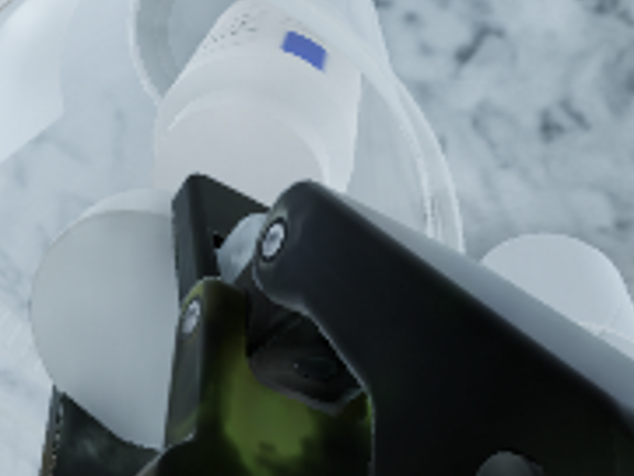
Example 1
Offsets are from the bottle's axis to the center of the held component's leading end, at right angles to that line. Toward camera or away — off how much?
9.5 mm away from the camera.
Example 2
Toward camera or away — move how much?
9.5 mm toward the camera.
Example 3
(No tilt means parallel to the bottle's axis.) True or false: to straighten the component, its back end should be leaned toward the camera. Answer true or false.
false
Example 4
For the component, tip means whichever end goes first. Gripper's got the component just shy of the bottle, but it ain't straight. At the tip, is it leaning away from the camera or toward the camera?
Away
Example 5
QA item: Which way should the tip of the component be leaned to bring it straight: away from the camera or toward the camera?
The tip should be leaned 8° toward the camera.
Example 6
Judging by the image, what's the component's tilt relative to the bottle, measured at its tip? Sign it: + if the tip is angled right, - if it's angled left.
6°
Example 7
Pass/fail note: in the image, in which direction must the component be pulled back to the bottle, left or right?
Right
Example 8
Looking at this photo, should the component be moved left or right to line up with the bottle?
It should be moved right.
